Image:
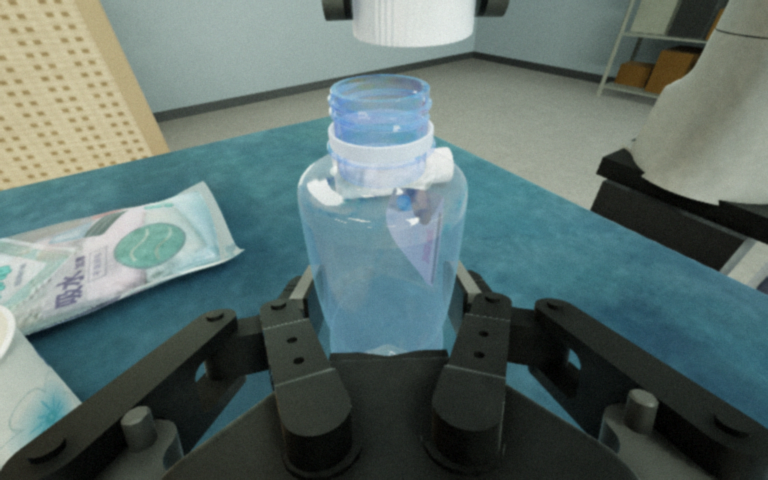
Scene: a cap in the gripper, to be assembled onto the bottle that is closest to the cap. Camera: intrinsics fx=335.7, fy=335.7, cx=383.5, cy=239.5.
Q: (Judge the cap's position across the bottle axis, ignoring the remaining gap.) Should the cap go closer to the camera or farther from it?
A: Closer
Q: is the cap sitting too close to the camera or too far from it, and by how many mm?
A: too far from the camera, 6.6 mm
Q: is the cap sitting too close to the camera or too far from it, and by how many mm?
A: too far from the camera, 6.6 mm
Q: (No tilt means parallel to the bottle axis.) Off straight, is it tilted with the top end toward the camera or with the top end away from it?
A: Top toward
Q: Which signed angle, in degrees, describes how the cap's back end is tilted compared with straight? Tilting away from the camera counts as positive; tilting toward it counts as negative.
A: -5°
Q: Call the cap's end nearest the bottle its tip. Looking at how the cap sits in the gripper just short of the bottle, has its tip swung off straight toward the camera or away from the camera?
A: Its tip has swung 5° away from the camera.
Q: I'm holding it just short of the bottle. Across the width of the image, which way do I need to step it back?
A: To the left.
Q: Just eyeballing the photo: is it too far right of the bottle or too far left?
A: It's too far right.
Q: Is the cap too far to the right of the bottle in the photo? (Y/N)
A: Y
